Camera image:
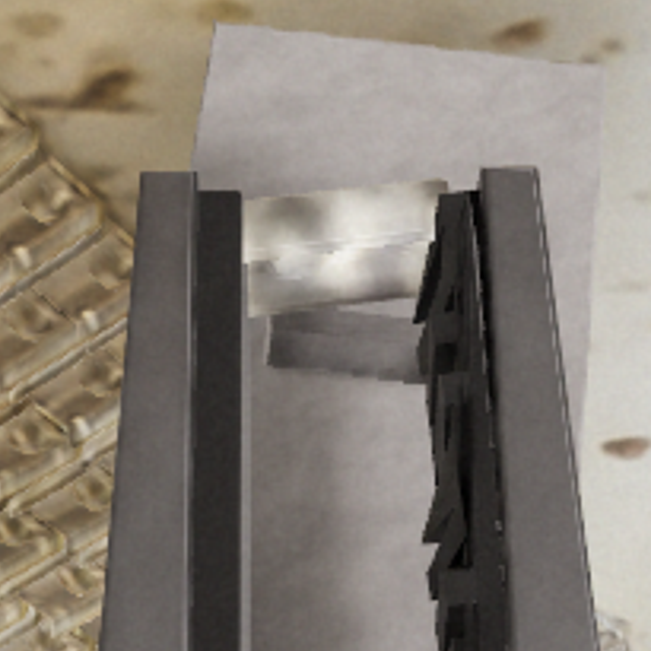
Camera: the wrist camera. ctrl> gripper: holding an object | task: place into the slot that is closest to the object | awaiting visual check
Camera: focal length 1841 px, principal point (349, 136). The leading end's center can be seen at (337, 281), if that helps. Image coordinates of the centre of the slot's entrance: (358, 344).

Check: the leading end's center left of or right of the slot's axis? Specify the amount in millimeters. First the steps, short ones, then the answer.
Leading end at (337, 281), slot at (358, 344)
Gap along the axis ≈ 33.3 mm
Pushed straight in, it lands at (331, 408)
Its miss has a component of 22.7 px left
Scale that way ≈ 10.76 px/mm
Offset = 22.7 / 10.76 = 2.1 mm
=> 2.1 mm left
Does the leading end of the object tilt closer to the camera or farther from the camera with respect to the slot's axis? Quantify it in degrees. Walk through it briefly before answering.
Leading end at (337, 281)
10 mm back along its center line: (339, 231)
If it were straight, that would be at (340, 231)
The difference has a component of 0.2 px closer to the camera
At about 13.08 px/mm, that's 0.2 / 13.08 = 0.0 mm
Its rear end leans asin(0.0 / 10) = 0° that way
=> 0°
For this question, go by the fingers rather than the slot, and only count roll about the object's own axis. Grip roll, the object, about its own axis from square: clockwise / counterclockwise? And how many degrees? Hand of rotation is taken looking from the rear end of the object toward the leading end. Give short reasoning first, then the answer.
Across its leading end, its midline runs from (234, 293) to (440, 269)
Square in the fingers, that would run from (233, 282) to (441, 279)
So it's rolled about 6° counterclockwise
=> 6° counterclockwise
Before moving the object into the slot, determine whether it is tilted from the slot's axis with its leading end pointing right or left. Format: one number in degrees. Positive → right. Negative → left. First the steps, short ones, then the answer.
Leading end at (337, 281)
10 mm back along its center line: (339, 231)
If it were straight, that would be at (340, 231)
The difference has a component of 0.8 px left
At about 14.1 px/mm, that's 0.8 / 14.1 = 0.1 mm
Its rear end leans asin(0.1 / 10) = 1° that way, so its leading end points right
=> 1
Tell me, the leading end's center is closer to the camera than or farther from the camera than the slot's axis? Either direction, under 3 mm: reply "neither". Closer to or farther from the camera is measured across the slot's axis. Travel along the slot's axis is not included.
closer
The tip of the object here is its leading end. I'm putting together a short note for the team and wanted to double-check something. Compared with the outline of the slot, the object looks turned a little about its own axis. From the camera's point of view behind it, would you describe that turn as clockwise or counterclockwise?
Counterclockwise
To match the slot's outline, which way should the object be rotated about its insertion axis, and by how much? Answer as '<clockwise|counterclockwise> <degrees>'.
clockwise 14
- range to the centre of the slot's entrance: 17.4 cm
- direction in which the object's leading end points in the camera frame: [-0.02, 0.42, 0.91]
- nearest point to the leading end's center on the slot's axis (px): (370, 206)
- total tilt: 0°
